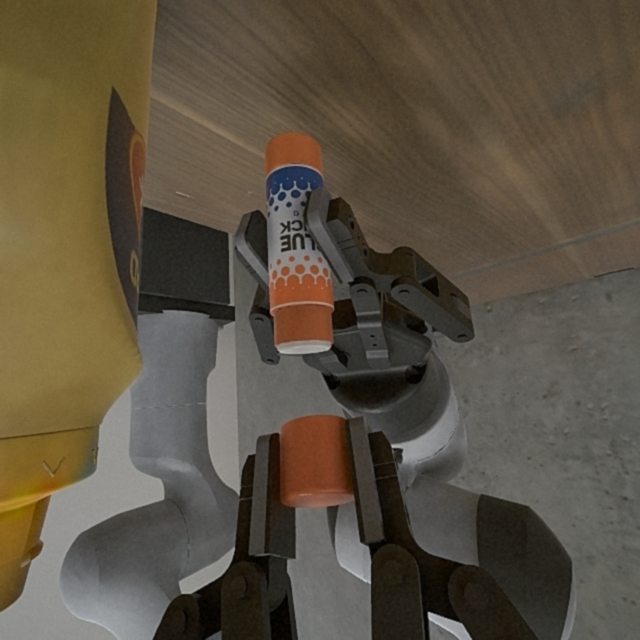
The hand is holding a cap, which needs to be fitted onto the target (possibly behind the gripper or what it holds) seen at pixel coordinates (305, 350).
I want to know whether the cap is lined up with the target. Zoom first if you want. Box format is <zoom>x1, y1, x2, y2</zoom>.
<zoom>170, 250, 460, 540</zoom>
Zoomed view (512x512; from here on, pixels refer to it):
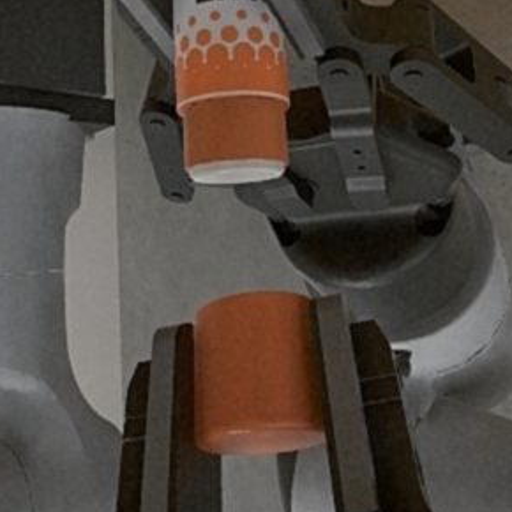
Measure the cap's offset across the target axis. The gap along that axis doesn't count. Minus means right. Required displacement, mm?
2 mm
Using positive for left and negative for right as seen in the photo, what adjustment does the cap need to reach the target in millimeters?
+2 mm
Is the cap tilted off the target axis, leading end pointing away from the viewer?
Yes
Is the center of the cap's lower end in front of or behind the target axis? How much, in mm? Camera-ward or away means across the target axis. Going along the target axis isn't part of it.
Can't tell exactly from this view: somewhere between 18 mm in front and 3 mm in front. A closer look or another angle would help.
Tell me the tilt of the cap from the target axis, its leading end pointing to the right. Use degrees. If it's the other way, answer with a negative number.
0
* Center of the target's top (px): (238, 178)
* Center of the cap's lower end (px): (257, 315)
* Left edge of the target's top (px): (190, 181)
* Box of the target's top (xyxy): [190, 170, 285, 184]
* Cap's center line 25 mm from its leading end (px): (267, 445)
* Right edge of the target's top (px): (285, 174)
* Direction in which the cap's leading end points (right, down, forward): [-0.08, -0.79, 0.60]
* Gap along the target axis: 31 mm
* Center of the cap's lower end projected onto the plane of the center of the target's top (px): (247, 173)
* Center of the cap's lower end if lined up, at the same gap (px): (247, 312)
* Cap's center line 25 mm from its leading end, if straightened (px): (266, 441)
